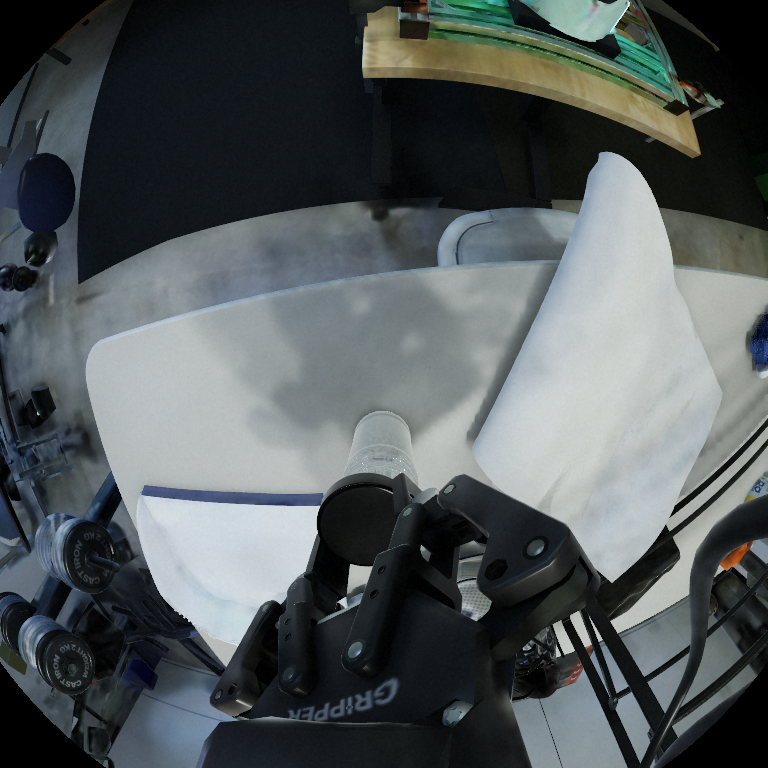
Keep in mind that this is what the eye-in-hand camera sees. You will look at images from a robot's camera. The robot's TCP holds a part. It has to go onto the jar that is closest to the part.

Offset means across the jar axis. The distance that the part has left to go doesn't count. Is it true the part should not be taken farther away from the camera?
No
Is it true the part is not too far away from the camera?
Yes
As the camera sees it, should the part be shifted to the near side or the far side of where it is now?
the far side
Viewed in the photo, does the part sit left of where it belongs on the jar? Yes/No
Yes
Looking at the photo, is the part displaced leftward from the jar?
Yes
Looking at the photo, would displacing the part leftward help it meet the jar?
No
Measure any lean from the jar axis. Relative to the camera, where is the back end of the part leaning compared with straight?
Toward the camera
